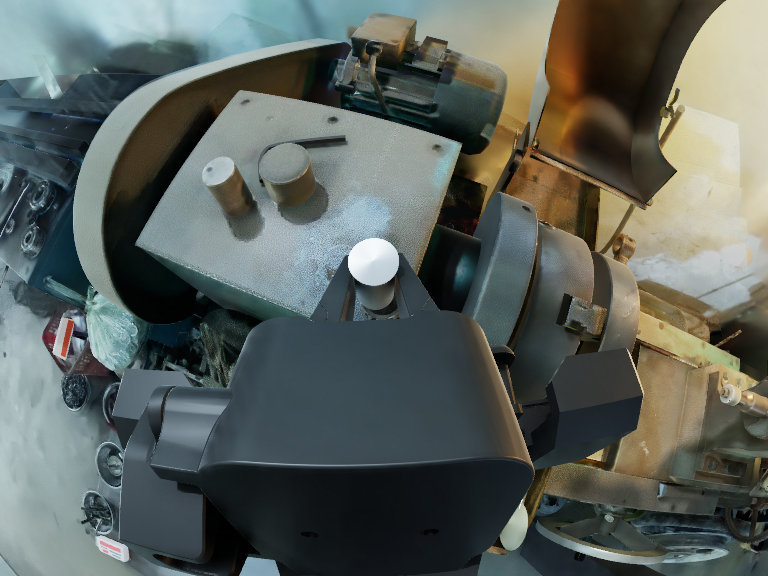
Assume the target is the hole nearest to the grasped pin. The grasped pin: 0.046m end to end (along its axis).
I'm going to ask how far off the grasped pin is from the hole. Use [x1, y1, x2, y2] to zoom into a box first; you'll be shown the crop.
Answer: [300, 240, 410, 350]
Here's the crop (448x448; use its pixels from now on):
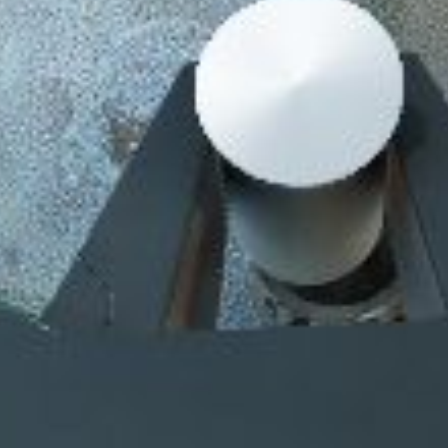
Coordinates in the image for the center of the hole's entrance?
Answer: (335, 232)
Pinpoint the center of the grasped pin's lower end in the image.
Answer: (308, 213)
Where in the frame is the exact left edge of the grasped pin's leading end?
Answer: (234, 211)
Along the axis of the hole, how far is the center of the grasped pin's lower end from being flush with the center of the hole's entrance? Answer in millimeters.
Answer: 3.3 mm
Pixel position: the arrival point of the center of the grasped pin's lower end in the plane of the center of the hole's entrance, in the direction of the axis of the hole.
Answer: (308, 220)
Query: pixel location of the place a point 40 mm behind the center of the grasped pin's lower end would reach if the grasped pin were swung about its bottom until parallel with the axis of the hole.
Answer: (309, 103)
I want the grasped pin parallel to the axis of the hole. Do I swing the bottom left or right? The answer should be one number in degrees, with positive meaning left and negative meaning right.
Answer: 1
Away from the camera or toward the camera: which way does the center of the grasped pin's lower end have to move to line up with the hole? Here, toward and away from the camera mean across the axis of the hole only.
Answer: toward
